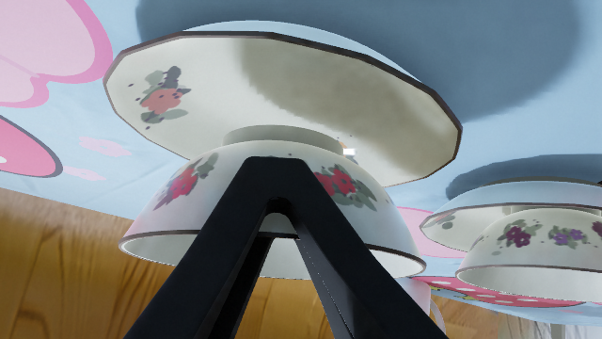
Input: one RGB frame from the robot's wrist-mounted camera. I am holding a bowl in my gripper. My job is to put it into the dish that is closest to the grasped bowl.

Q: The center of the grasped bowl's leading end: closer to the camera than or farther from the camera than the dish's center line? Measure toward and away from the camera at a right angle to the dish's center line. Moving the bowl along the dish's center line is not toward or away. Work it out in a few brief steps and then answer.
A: Leading end at (282, 148), dish at (281, 135)
Gap along the axis ≈ 5.4 mm
Pushed straight in, it lands at (285, 133)
Its miss has a component of 2.5 px closer to the camera
Scale that way ≈ 1.14 px/mm
Offset = 2.5 / 1.14 = 2.2 mm
So: closer

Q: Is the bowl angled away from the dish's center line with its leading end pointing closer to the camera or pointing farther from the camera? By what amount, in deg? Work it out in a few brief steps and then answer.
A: Leading end at (282, 148)
30 mm back along its center line: (275, 239)
If it were straight, that would be at (267, 238)
The difference has a component of 0.1 px farther from the camera
At about 0.59 px/mm, that's 0.1 / 0.59 = 0.2 mm
Its back end leans asin(0.2 / 30) = 0° that way
So: 0°
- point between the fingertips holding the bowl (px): (279, 169)
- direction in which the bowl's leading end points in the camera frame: [0.06, -0.95, 0.31]
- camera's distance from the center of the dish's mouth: 16.9 cm
